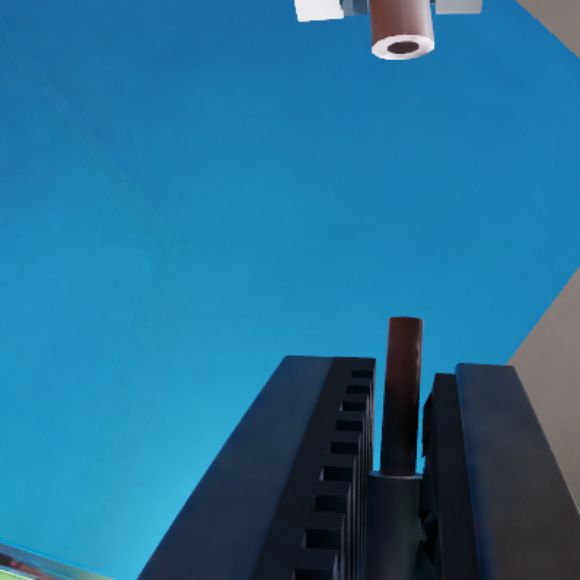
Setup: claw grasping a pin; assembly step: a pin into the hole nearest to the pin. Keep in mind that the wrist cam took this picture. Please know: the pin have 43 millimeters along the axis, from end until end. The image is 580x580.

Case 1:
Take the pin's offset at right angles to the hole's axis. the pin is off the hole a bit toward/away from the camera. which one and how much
toward, 2 mm

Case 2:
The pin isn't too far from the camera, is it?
No, it isn't.

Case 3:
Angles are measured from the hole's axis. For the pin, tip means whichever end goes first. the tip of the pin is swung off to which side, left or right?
right

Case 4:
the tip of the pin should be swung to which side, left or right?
left

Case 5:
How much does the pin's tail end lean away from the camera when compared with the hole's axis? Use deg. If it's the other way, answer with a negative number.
-1

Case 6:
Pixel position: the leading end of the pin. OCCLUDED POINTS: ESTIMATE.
(406, 315)

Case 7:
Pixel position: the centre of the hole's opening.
(403, 46)

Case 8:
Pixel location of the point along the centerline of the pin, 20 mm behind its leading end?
(394, 529)

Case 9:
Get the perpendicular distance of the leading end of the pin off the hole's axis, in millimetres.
2 mm
